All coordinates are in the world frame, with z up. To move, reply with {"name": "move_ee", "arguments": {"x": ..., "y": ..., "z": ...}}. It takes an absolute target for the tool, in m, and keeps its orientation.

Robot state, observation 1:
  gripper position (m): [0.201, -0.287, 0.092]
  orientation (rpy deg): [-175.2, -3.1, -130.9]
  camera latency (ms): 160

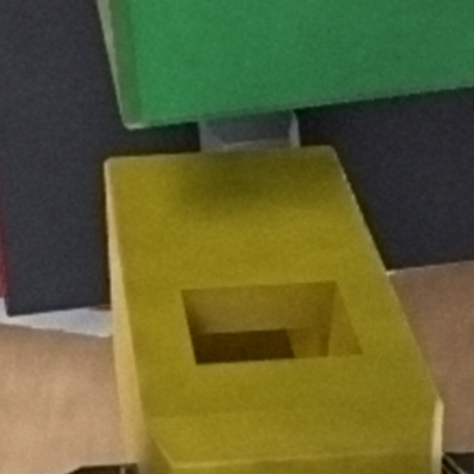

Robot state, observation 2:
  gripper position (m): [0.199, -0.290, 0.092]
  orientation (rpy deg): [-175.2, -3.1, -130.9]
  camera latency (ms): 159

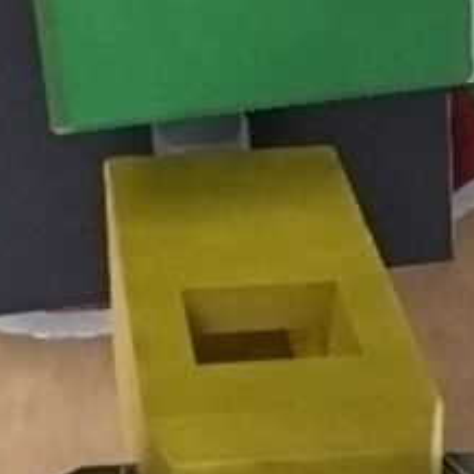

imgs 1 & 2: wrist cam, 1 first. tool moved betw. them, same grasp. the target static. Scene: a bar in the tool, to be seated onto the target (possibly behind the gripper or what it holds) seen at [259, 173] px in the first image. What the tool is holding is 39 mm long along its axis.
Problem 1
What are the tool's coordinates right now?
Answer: [0.199, -0.290, 0.092]
